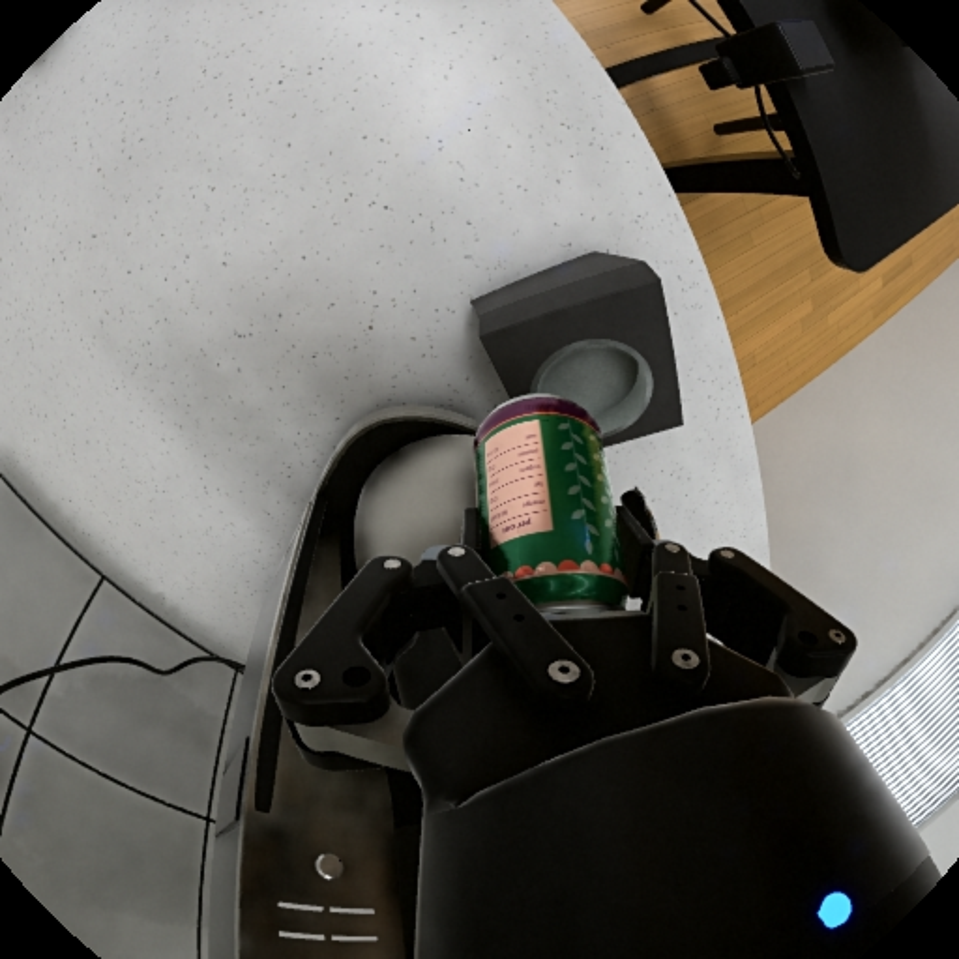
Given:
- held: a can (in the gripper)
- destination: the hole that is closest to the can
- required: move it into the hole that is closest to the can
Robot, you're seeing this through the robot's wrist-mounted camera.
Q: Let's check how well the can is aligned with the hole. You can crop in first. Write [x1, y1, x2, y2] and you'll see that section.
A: [170, 210, 630, 670]
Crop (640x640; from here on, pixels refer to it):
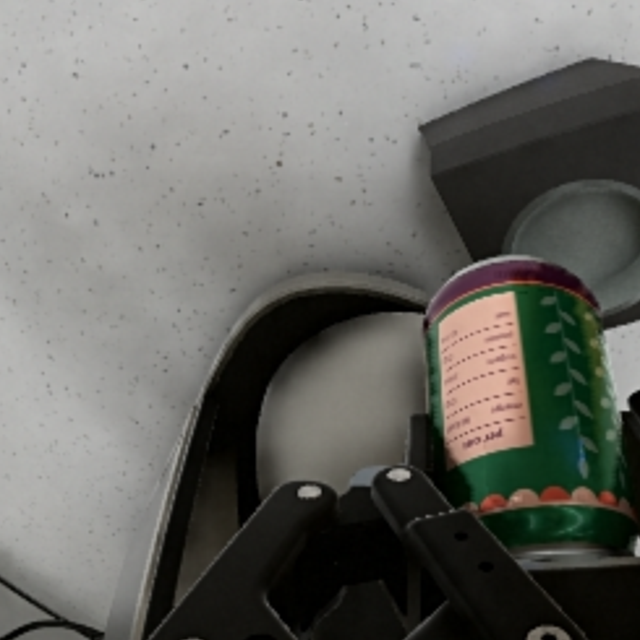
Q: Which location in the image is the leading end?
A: (510, 312)
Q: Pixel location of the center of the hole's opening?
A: (588, 255)
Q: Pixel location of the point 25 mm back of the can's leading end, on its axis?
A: (517, 372)
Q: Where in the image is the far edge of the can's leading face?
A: (524, 359)
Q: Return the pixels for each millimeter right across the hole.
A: 2.6
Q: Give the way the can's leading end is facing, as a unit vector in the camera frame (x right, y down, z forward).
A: [0.00, -0.80, 0.61]
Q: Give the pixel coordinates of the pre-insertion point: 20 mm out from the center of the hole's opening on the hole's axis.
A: (598, 288)
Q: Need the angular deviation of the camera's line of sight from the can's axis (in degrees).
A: 47
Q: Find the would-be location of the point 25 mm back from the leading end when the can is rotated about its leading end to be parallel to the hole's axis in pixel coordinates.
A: (516, 368)
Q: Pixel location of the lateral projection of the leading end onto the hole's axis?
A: (607, 319)
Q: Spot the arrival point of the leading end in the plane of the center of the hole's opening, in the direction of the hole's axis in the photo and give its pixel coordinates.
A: (502, 248)
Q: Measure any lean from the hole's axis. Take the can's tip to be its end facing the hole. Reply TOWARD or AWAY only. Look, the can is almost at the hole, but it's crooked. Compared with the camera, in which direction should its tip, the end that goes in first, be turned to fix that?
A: AWAY
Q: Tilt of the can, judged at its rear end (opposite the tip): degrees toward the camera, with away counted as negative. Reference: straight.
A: -5°
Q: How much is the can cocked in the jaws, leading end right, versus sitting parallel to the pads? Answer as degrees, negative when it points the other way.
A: 0
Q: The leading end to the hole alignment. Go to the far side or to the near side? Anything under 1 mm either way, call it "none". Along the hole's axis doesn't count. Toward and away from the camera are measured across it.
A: Far side
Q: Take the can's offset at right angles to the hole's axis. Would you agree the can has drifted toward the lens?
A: Yes
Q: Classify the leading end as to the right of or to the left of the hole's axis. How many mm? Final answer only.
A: 32 mm left
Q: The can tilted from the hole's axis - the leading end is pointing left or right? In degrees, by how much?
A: 0°
